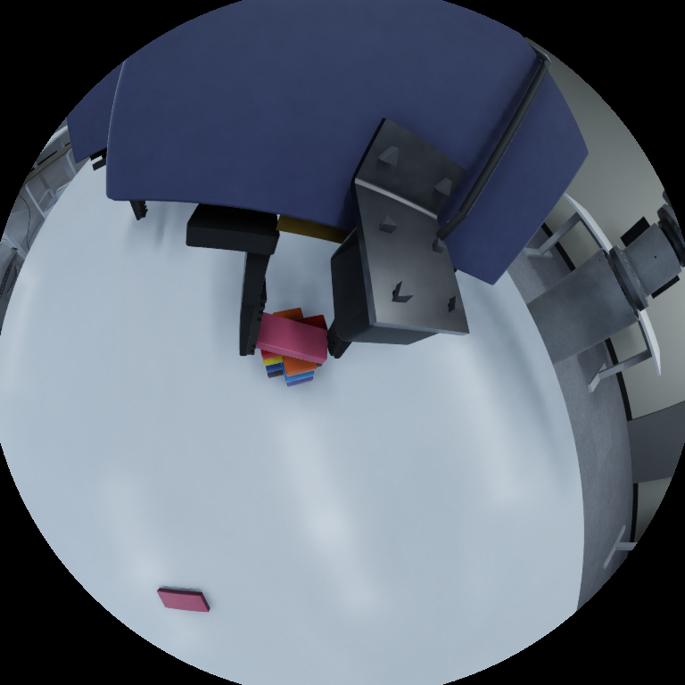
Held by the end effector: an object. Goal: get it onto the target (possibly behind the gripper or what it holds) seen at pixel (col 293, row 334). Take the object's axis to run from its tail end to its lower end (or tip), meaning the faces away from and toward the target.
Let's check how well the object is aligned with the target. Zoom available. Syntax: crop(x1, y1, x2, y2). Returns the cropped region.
crop(210, 240, 380, 410)
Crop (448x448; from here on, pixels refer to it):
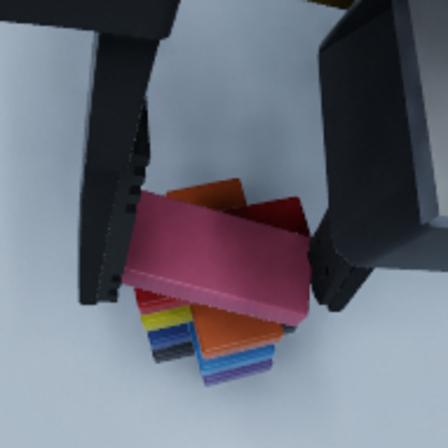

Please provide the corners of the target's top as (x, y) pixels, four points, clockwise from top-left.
[121, 228], [299, 193], [323, 267], [136, 308]

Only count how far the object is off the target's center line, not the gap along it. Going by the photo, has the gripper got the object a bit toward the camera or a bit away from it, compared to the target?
A bit toward the camera, 7.4 mm.

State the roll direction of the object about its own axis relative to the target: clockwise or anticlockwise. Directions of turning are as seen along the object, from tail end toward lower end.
clockwise

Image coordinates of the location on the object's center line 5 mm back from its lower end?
[213, 253]

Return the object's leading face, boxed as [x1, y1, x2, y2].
[99, 200, 303, 328]

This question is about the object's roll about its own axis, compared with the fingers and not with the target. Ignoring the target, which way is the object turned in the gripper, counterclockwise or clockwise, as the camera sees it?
It's turned clockwise in the gripper.

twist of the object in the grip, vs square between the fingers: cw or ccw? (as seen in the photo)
cw

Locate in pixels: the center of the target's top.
[221, 247]

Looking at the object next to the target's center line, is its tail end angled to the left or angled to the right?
right

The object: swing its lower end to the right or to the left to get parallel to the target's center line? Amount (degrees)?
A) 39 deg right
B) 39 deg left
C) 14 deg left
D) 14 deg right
D

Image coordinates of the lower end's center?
[207, 264]

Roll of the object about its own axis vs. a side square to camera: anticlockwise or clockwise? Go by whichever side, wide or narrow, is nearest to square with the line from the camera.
anticlockwise

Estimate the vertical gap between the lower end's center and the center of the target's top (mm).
7.6

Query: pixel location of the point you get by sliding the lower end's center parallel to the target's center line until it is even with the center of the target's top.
[207, 277]

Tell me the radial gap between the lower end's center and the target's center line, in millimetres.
8.0

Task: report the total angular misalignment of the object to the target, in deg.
15
